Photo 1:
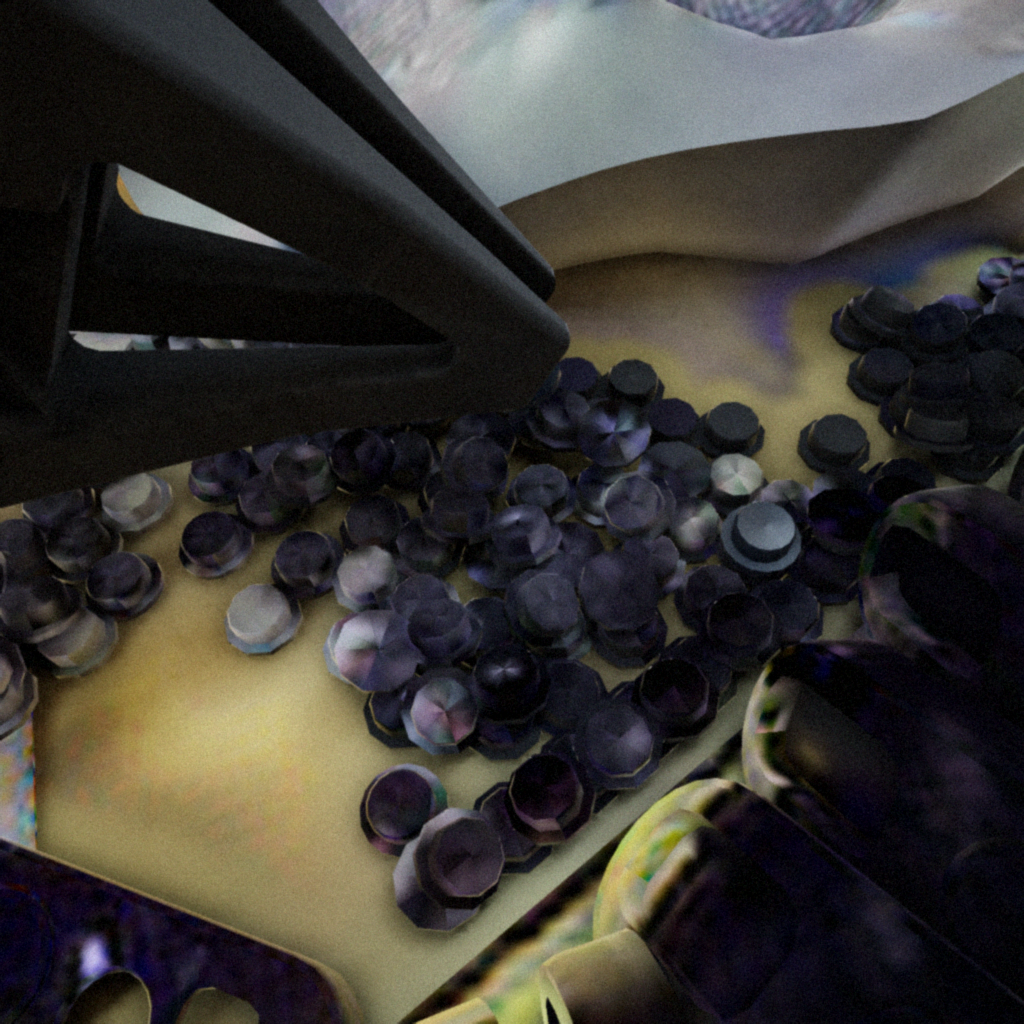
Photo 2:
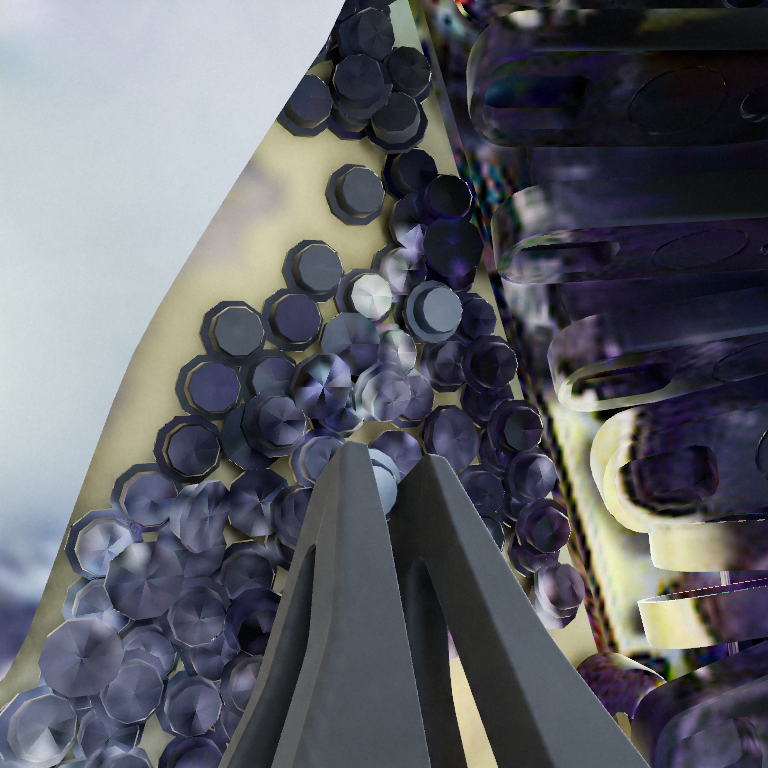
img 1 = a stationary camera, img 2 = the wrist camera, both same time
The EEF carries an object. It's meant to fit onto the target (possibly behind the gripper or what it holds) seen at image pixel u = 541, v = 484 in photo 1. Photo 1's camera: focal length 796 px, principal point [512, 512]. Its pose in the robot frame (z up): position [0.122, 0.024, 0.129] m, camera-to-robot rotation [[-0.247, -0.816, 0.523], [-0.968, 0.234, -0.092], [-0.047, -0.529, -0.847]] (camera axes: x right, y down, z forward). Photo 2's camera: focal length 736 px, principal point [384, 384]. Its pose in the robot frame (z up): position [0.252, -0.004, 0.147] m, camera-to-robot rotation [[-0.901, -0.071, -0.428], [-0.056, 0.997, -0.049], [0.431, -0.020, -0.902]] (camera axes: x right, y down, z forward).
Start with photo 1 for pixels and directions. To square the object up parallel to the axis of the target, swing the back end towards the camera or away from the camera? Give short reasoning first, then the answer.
Leading end at [519, 380]
10 mm back along its center line: [503, 332]
If it were straight, that would be at [516, 333]
The difference has a component of 3.2 px away from the camera
At about 5.06 px/mm, that's 3.2 / 5.06 = 0.6 mm
Its back end leans asin(0.6 / 10) = 3° that way, so its leading end points towards the camera
Answer: Towards

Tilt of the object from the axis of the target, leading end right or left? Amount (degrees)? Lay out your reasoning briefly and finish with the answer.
Leading end at [519, 380]
10 mm back along its center line: [503, 332]
If it were straight, that would be at [516, 333]
The difference has a component of 13.0 px left
At about 6.94 px/mm, that's 13.0 / 6.94 = 1.9 mm
Its back end leans asin(1.9 / 10) = 11° that way, so its leading end points right
Answer: Right, 11°

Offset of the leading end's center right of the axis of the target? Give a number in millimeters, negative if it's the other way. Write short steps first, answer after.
Leading end at [519, 380], target at [541, 484]
Gap along the axis ≈ 24.4 mm
Pushed straight on, it lands at [524, 470]
Its miss has a component of 16.2 px left
Scale that way ≈ 5.58 px/mm
Offset = 16.2 / 5.58 = 2.9 mm
Answer: -2.9

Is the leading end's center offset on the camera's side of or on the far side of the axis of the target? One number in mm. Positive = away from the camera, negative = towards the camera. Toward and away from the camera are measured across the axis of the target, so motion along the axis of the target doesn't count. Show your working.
Photo 1: leading end at [519, 380], target at [541, 484]
Photo 2: leading end at [360, 485], target at [328, 461]
Let g be the gap along the axis, d the offset away from photo 1's camera, and s the offset to the right in photo 1
s ≈ -2.9 mm
In photo 1 it looks 16.1 mm out along the axis: 0.56 g + 0.83 d + 0.02 s = 16.1
In photo 2 it looks 6.0 mm out along the axis: 0.37 g - 0.93 d + 0.06 s = 6.0
Solving: g = 24.3 mm, d = 3.0 mm
Answer: +3.0

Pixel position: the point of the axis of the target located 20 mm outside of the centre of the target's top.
[539, 412]

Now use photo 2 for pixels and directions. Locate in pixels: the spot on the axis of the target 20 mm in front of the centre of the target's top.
[370, 470]

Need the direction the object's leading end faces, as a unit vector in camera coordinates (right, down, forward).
[-0.32, -0.14, 0.94]

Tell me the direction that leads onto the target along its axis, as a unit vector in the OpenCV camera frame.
[-0.43, 0.02, 0.90]

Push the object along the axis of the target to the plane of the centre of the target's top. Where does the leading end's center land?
[310, 472]

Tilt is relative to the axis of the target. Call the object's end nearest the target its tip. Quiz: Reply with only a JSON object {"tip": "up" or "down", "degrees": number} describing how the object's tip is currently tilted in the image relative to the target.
{"tip": "up", "degrees": 11}
